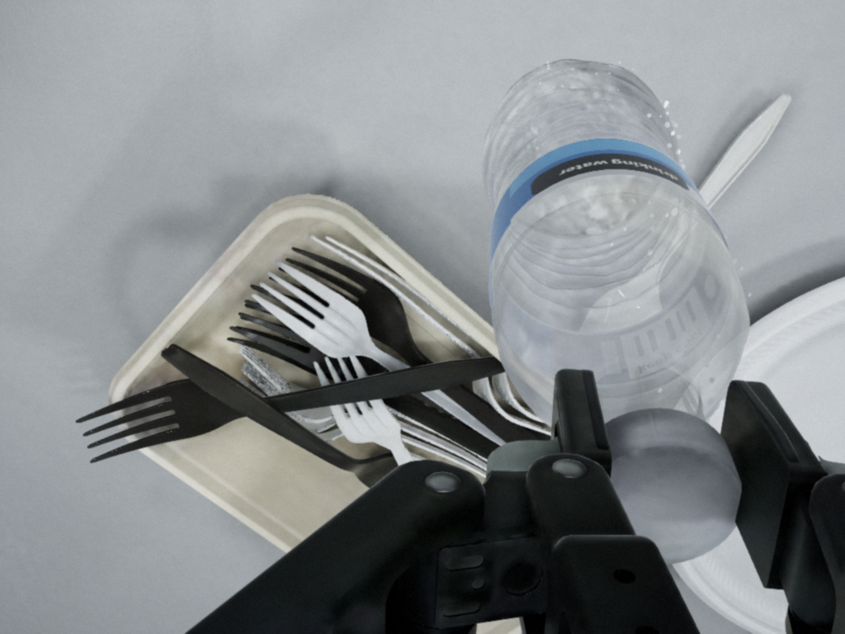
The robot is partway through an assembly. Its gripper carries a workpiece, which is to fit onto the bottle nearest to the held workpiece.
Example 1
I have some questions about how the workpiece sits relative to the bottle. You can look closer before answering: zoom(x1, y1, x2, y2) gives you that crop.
zoom(490, 330, 760, 600)
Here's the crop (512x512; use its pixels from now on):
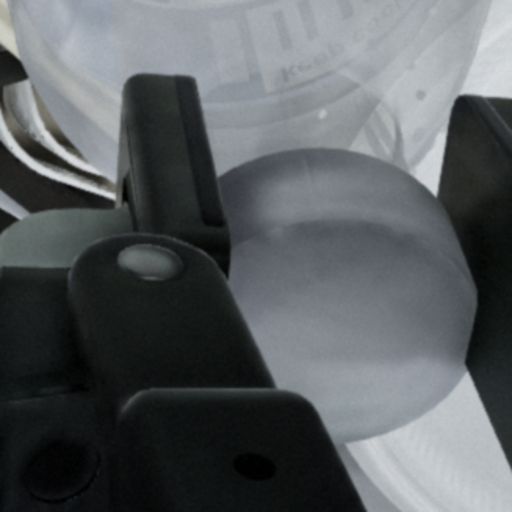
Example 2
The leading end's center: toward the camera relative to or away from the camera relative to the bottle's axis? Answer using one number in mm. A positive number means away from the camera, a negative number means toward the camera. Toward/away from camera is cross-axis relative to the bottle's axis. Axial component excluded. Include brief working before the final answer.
Leading end at [306, 259], bottle at [295, 215]
Gap along the axis ≈ 1.0 mm
Pushed straight on, it lands at [305, 253]
Its miss has a component of 39.8 px away from the camera
Scale that way ≈ 7.69 px/mm
Offset = 39.8 / 7.69 = 5.2 mm
=> +5.2
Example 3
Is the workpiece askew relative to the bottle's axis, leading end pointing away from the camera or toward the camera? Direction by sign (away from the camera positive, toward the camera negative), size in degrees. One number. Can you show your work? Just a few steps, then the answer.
If it were straight, the workpiece would be seen about 40° from end-on
It's seen about 40° from end-on
Its tail end leans 40 - 40 = 0°
=> 0
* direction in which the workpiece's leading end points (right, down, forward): [0.08, -0.49, 0.87]
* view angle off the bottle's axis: 38 degrees
